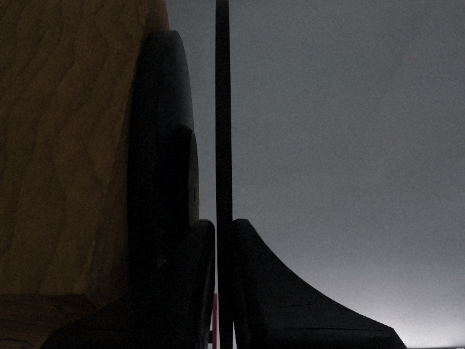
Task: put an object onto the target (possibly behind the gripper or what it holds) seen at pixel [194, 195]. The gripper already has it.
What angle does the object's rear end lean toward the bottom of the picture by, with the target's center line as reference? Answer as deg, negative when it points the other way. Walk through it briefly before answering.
Leading end at (220, 176)
10 mm back along its center line: (242, 176)
If it were straight, that would be at (242, 176)
The difference has a component of 0.0 px toward the bottom of the picture
At about 2.22 px/mm, that's 0.0 / 2.22 = 0.0 mm
Its rear end leans asin(0.0 / 10) = 0° that way
Final answer: 0
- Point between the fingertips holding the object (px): (223, 243)
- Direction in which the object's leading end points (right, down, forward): [-1.00, 0.01, -0.02]
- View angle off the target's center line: 85°
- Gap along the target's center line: 12.9 mm
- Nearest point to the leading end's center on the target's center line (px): (221, 194)
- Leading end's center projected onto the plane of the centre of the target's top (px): (191, 177)
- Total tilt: 0°
